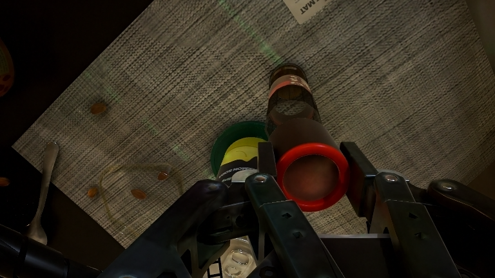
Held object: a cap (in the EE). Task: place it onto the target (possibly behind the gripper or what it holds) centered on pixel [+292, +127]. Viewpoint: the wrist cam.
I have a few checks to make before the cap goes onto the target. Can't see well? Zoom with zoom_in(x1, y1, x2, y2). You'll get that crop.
zoom_in(230, 70, 380, 220)
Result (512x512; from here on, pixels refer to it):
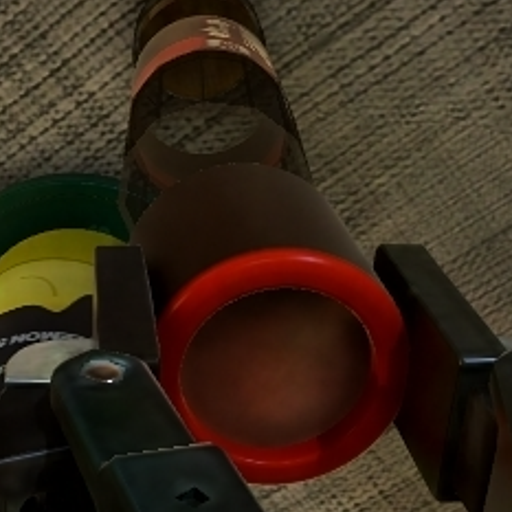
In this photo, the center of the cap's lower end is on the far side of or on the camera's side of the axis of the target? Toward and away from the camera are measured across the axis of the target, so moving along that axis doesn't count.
far side
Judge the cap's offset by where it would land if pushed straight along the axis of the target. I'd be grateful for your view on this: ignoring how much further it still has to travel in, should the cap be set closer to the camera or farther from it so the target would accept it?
closer
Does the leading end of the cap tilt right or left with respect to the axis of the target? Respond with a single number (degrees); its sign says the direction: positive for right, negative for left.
-5
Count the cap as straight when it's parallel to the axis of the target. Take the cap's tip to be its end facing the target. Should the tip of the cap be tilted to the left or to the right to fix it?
The tip should be tilted to the right.
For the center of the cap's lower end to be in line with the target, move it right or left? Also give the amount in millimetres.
left, 3 mm
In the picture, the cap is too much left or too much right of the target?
Too much right
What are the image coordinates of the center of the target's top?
[213, 195]
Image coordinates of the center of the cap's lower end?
[235, 269]
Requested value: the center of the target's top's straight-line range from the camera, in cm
18.7 cm
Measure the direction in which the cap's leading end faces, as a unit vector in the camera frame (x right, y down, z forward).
[0.01, -0.39, 0.92]
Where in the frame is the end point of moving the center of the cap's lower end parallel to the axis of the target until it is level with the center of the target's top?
[234, 259]
